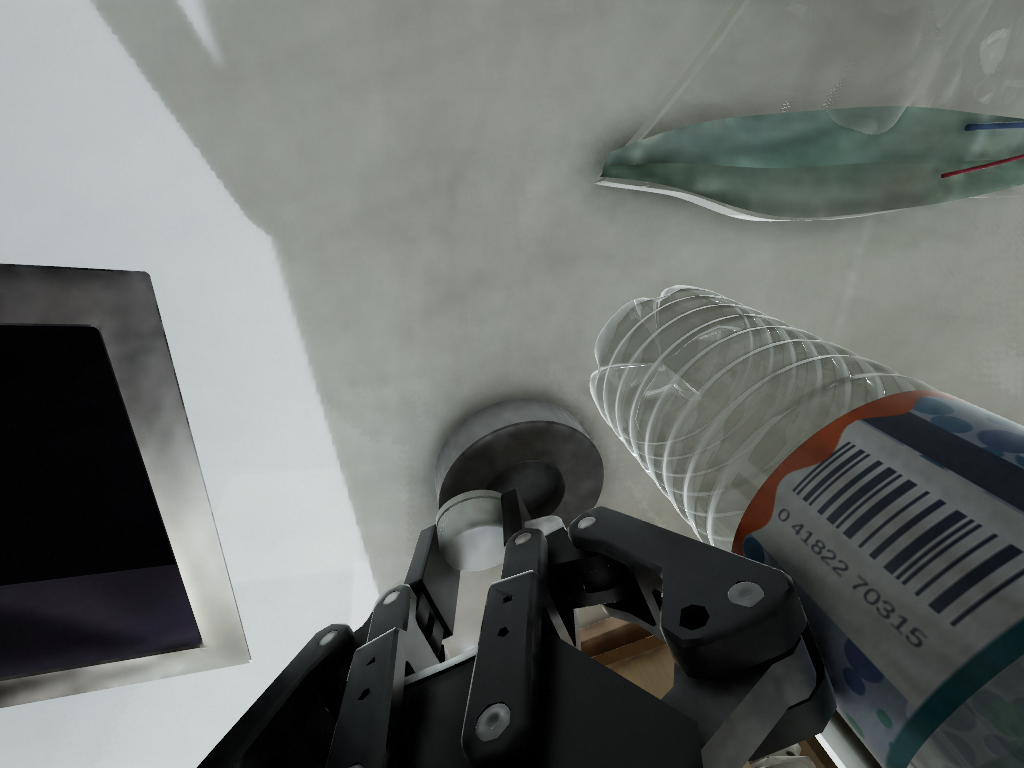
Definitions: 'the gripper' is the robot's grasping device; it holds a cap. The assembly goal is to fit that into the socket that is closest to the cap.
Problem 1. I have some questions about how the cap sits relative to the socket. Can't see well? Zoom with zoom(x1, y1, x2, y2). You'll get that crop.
zoom(270, 380, 580, 690)
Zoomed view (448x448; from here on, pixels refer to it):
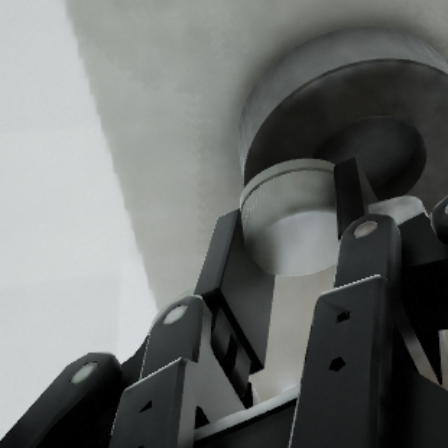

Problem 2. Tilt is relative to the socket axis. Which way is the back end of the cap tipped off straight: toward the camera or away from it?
The back end is tipped away from the camera.

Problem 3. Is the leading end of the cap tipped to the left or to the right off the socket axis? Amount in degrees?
Right, 4 degrees

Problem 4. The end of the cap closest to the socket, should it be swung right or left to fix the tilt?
It should be swung left.
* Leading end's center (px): [296, 196]
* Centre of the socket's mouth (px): [368, 166]
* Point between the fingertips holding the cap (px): [303, 216]
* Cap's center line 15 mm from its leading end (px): [305, 244]
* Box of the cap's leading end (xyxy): [239, 158, 351, 231]
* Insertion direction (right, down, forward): [-0.24, -0.44, 0.87]
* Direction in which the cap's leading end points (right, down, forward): [-0.21, -0.58, 0.79]
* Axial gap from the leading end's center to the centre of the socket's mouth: 5.6 mm
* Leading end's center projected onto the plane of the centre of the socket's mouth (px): [292, 182]
